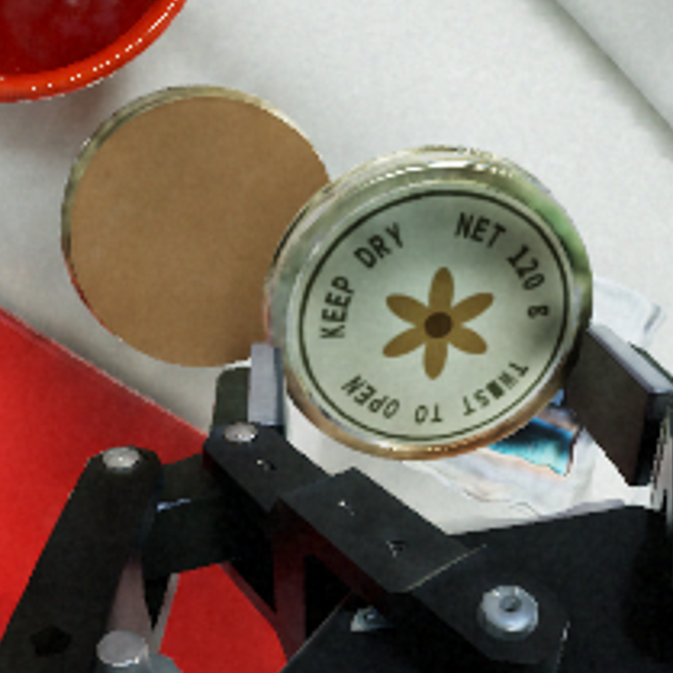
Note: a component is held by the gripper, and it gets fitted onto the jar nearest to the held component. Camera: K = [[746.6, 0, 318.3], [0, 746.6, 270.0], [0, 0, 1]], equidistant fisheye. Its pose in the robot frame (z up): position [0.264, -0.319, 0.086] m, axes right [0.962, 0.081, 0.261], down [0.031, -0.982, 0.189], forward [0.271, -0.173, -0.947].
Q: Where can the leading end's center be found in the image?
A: (430,308)

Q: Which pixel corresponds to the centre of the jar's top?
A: (207,235)

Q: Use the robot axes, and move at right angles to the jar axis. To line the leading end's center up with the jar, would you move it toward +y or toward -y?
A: +y

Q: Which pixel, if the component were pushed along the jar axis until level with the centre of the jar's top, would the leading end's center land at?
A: (381,280)

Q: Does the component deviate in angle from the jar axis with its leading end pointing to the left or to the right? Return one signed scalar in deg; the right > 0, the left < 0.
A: 10.5

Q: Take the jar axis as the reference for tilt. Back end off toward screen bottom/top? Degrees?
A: Toward screen bottom, 11.0°

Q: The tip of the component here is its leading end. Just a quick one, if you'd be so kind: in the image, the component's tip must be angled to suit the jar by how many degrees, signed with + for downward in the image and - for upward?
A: +11.0°

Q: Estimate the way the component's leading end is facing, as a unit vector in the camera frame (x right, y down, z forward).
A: [-0.07, -0.38, 0.92]

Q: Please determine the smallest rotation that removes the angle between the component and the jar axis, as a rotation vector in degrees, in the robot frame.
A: [-12, 10, 0]

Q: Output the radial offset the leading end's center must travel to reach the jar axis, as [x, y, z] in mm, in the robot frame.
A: [-45.7, 9.8, 0.0]

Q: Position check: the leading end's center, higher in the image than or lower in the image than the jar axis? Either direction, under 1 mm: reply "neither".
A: lower

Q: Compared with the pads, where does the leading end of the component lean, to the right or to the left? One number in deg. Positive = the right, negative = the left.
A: 0.0

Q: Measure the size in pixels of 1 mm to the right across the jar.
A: 4.1
